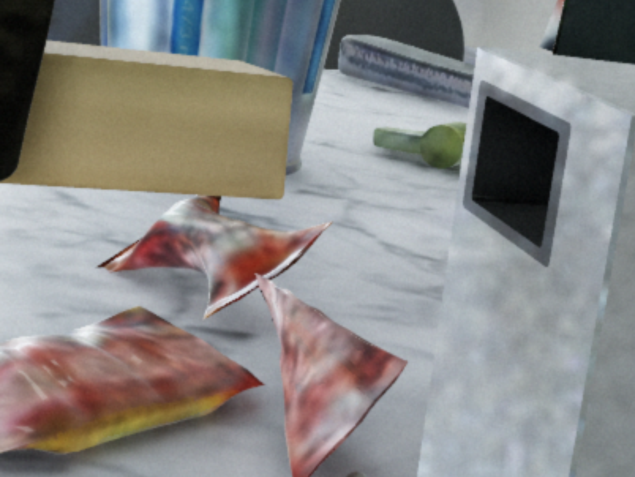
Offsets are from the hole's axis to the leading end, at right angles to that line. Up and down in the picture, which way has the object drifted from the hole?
Up
